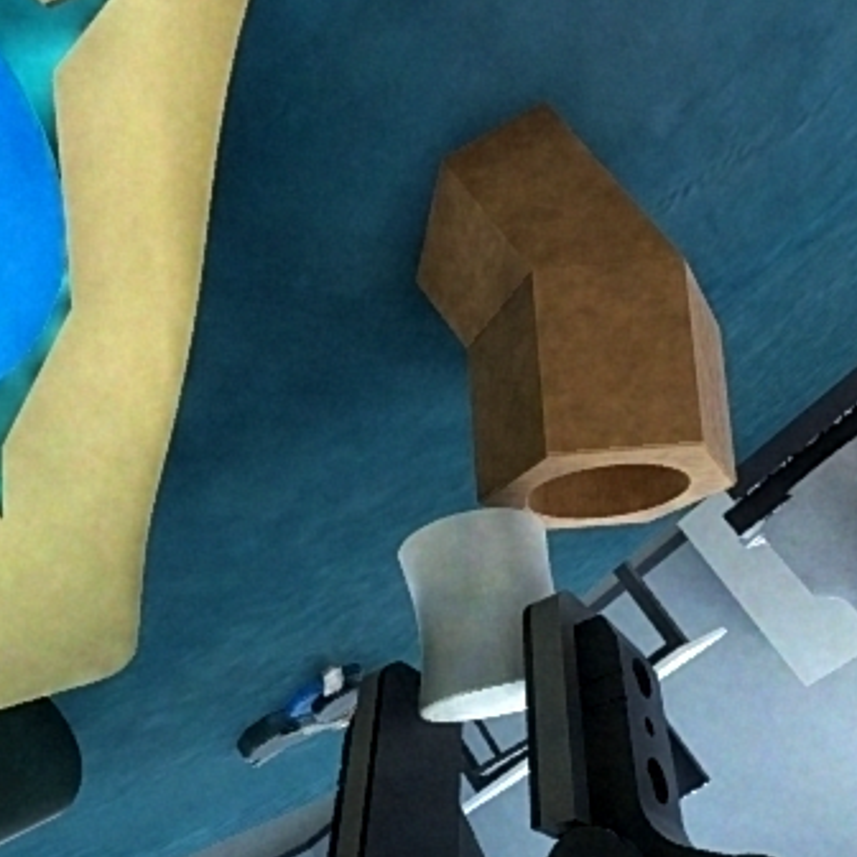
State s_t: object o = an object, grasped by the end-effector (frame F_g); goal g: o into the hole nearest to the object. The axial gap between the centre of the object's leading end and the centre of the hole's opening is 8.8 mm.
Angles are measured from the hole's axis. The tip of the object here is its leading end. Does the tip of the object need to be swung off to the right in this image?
Yes.
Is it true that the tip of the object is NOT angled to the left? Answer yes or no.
no
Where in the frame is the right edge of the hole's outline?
(689, 487)
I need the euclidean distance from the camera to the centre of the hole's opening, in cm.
13.2 cm
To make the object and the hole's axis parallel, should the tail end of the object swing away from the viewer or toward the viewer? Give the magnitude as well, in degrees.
9° away
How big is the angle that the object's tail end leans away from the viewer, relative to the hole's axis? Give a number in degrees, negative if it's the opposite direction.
-9
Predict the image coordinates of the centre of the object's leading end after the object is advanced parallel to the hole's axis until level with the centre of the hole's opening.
(469, 500)
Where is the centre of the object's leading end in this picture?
(472, 545)
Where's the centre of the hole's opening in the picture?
(606, 494)
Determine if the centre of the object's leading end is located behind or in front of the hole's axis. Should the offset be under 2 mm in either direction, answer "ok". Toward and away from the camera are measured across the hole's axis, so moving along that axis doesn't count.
In front
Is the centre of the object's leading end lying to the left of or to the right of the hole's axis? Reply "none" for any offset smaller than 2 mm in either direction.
Left
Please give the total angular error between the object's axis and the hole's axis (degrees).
12
